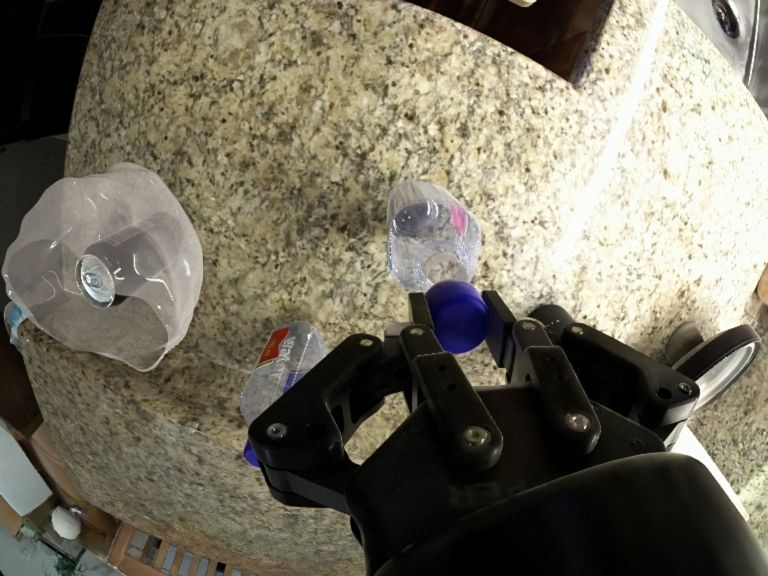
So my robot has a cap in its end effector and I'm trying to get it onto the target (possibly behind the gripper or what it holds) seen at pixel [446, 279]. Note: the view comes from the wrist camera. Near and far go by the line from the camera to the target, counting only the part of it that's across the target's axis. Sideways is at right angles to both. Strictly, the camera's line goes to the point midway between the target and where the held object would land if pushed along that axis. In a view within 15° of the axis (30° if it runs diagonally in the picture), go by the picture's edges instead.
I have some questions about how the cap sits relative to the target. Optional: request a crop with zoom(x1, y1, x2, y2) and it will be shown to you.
zoom(370, 230, 510, 370)
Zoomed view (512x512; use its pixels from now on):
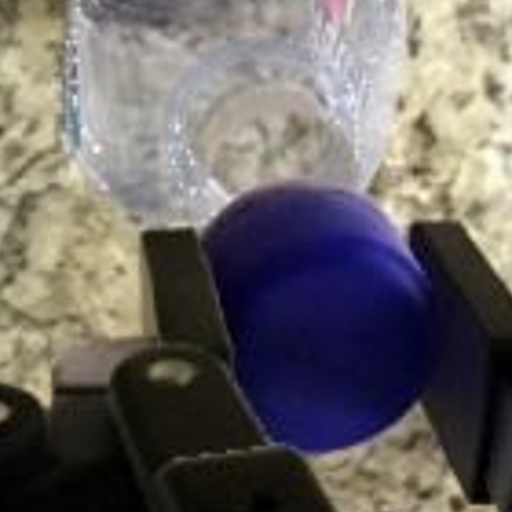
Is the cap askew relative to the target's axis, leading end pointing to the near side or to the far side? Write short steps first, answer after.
If it were straight, the cap would be seen about 30° from end-on
It's seen about 26° from end-on
Its rear end leans 30 - 26 = 4° to the near side, so its leading end points to the far side
Answer: Far side
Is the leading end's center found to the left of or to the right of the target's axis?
Left
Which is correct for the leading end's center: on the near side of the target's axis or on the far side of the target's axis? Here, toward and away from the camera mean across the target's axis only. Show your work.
Leading end at (296,285), target at (280,179)
Gap along the axis ≈ 23.5 mm
Pushed straight on, it lands at (269,211)
Its miss has a component of 25.7 px to the far side
Scale that way ≈ 5.97 px/mm
Offset = 25.7 / 5.97 = 4.3 mm
Answer: Far side
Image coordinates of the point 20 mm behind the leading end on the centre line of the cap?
(324,351)
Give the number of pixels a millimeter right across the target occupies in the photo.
6.6
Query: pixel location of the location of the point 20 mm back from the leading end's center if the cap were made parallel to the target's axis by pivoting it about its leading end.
(324,362)
